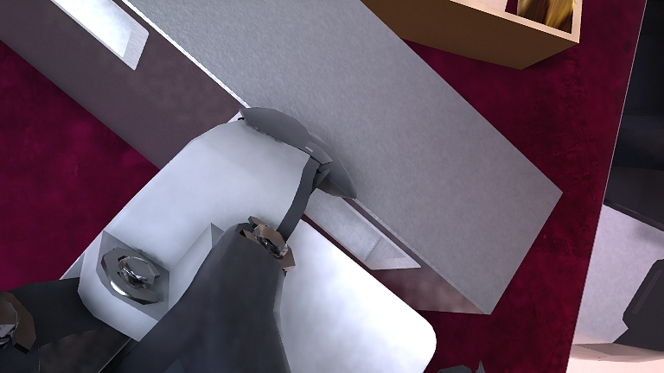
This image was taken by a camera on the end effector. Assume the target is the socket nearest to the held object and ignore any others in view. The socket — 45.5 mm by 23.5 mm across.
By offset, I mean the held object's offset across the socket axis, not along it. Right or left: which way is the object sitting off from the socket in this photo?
right
